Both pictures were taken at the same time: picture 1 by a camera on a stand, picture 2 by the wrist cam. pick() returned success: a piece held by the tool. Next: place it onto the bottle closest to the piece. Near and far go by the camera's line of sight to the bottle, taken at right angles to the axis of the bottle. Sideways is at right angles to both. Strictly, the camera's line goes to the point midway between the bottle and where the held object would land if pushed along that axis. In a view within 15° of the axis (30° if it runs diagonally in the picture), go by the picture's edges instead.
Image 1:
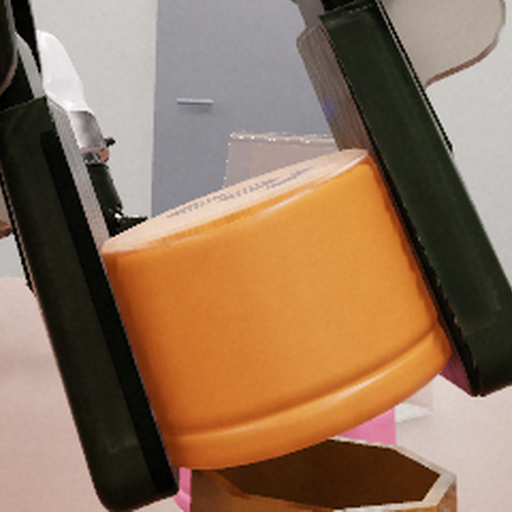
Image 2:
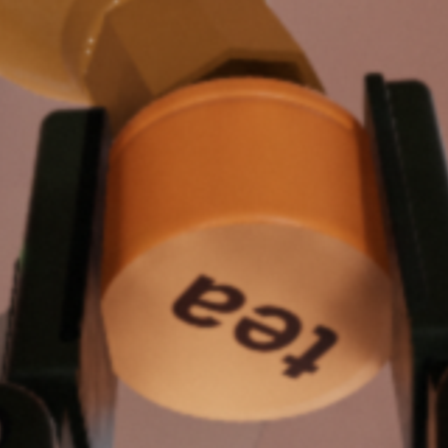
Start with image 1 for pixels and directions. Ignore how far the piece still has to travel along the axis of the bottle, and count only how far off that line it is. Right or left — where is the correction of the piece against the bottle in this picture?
Right

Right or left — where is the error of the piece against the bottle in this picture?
Left

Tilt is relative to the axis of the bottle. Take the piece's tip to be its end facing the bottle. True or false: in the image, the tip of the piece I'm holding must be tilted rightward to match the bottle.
False

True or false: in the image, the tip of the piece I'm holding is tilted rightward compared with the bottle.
True
